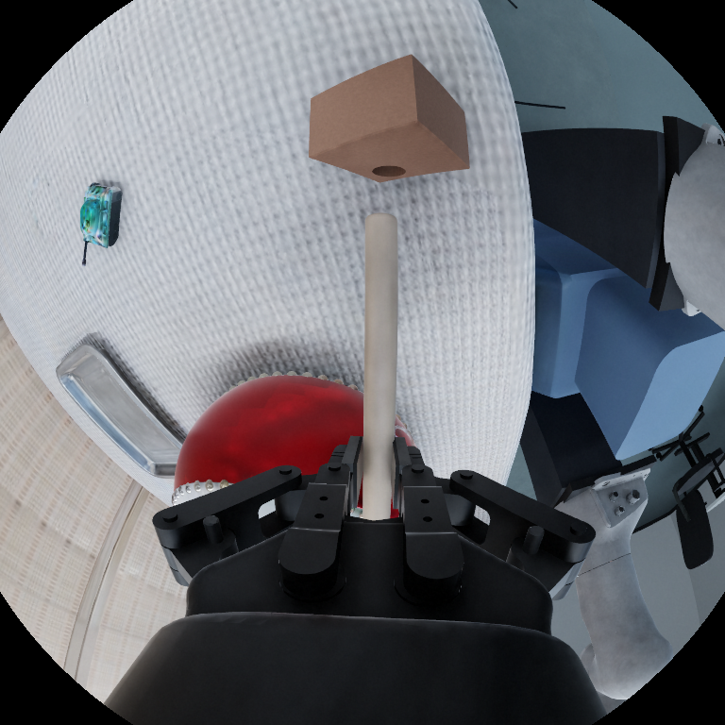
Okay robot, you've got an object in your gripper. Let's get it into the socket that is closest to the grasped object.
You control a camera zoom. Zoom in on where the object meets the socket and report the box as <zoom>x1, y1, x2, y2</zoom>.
<zoom>270, 120, 500, 350</zoom>
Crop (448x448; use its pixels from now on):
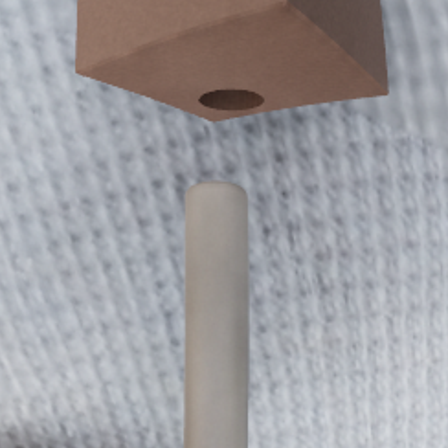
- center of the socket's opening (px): [231, 100]
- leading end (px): [216, 188]
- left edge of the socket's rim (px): [198, 100]
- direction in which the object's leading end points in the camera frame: [0.00, -0.99, -0.14]
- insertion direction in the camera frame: [-0.01, -0.96, -0.29]
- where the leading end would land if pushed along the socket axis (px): [214, 95]
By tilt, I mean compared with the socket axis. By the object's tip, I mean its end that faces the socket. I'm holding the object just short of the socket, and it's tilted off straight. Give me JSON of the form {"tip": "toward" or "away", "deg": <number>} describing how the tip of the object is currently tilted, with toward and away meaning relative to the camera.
{"tip": "away", "deg": 8}
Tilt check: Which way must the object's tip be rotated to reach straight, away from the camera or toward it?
The tip must be rotated 8° toward the camera.
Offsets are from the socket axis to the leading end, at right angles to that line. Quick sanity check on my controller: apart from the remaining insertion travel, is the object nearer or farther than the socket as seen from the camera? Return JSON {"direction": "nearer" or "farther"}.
{"direction": "nearer"}
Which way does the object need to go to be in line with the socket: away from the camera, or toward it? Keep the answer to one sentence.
It needs to go away from the camera.
